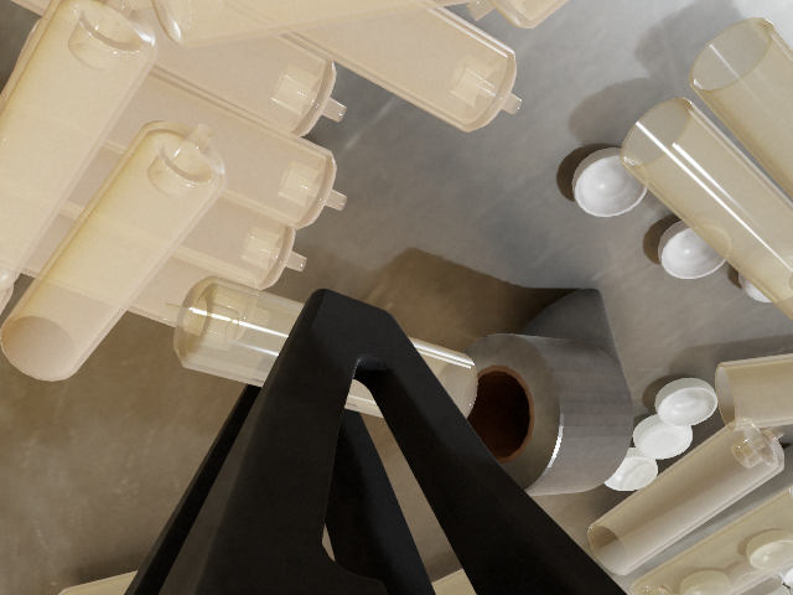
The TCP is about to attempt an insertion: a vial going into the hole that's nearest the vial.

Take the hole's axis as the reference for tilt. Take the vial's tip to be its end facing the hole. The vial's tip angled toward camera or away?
toward
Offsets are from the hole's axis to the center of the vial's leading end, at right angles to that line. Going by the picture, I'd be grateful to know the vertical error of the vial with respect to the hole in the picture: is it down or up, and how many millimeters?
Up, 3.5 mm
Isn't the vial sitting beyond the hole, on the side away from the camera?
Yes
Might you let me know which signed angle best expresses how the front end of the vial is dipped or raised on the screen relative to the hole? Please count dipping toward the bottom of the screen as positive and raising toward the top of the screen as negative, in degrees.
+11.6°
